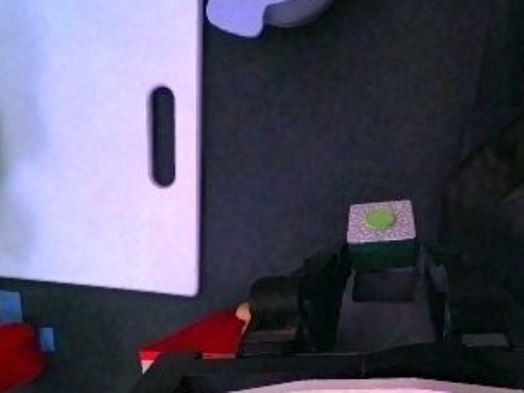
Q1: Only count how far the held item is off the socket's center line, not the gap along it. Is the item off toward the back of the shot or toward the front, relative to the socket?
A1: Toward the front
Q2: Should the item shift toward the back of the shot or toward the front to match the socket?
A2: Toward the back
